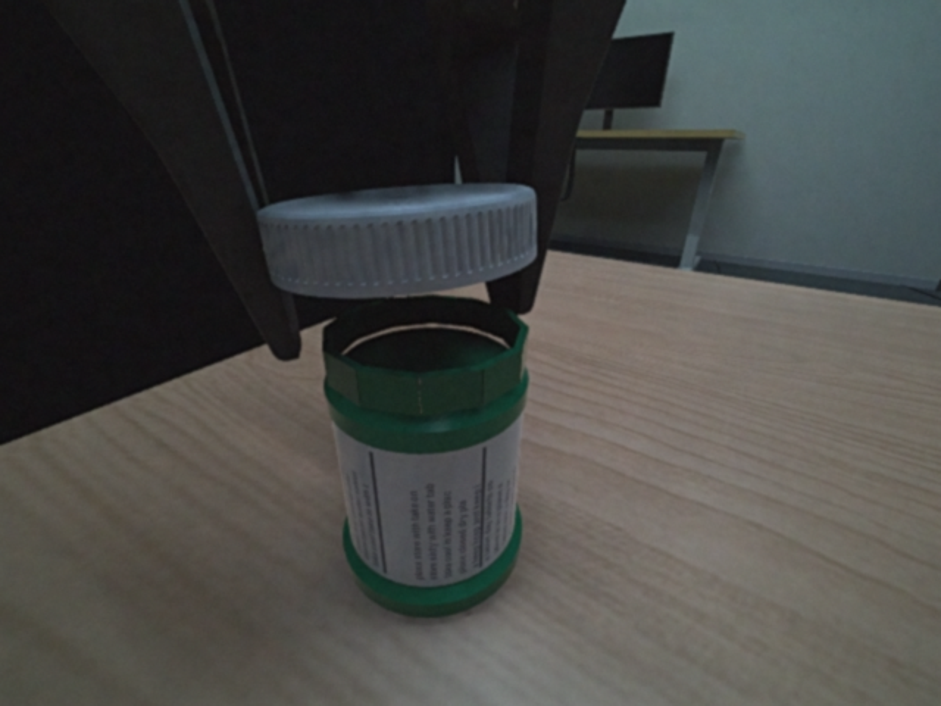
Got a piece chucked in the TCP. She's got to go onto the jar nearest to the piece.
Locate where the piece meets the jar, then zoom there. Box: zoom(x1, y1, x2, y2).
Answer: zoom(210, 20, 690, 500)
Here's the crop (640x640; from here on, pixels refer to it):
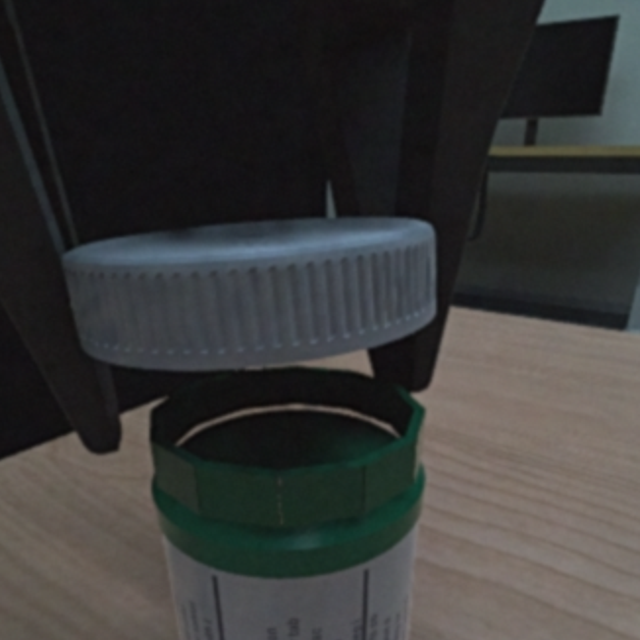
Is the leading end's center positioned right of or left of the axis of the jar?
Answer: left
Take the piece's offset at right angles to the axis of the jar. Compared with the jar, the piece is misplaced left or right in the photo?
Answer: Left
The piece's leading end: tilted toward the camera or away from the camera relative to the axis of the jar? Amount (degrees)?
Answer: toward, 1°
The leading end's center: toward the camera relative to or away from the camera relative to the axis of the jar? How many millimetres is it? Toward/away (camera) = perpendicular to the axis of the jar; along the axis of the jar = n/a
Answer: away, 1.0 mm
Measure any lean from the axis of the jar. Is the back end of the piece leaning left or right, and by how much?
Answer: Left, 4°
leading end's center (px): (263, 315)
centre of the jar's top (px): (289, 408)
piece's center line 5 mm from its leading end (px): (258, 272)
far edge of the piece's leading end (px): (265, 286)
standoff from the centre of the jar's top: 11.9 mm
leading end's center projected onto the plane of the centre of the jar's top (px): (268, 406)
